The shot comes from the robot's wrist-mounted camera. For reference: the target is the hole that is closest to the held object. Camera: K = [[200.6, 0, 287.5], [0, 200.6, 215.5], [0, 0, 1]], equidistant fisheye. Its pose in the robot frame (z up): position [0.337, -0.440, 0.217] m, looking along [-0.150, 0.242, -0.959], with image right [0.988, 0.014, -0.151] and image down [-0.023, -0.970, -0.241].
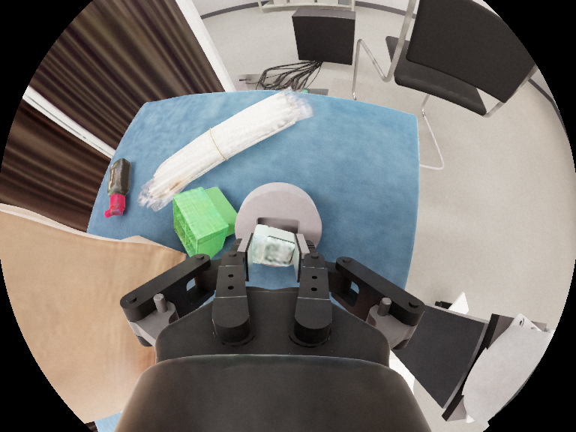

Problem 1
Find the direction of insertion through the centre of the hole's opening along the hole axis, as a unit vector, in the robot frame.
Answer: [-0.17, 0.63, -0.76]
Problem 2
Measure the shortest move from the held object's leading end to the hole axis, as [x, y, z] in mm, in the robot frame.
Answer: [4.3, 0.2, -0.8]
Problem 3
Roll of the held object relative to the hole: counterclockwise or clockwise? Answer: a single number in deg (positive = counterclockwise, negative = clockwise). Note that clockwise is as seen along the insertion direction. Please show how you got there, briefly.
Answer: Across its leading end, its midline runs from [254, 236] to [291, 243]
Matched to the hole, that would run from [253, 240] to [292, 240]
So it's rolled about 12° clockwise
Answer: -12
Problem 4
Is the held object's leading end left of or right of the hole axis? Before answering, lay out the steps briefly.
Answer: Leading end at [273, 240], hole at [278, 232]
Gap along the axis ≈ 12.5 mm
Pushed straight in, it lands at [273, 232]
Its miss has a component of 4.9 px left
Scale that way ≈ 1.13 px/mm
Offset = 4.9 / 1.13 = 4.3 mm
Answer: Left
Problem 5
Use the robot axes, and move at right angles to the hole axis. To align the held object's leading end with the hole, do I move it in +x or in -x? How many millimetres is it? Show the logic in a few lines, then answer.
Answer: Move right ≈ 4.4 mm, along [0.98, 0.00, -0.21]
Move away from the camera ≈ -0.2 mm, along [-0.13, -0.78, -0.61]
x: 4.4 × 0.98 + -0.2 × -0.13 = 4.3 mm
Answer: +x, 4.3 mm
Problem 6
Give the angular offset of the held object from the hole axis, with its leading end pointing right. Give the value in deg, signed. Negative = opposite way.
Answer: 0
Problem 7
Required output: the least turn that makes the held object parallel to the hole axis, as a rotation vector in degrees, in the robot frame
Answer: [4, 0, -1]
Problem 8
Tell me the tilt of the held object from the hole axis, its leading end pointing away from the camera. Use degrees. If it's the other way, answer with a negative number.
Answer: 4
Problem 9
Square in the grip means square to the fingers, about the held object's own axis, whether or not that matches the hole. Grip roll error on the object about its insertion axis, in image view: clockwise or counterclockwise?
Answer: clockwise
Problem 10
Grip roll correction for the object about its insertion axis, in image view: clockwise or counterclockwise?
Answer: counterclockwise
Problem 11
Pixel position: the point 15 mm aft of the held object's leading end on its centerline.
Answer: [272, 249]
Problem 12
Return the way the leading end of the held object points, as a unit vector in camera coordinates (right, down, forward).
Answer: [-0.05, -0.36, 0.93]
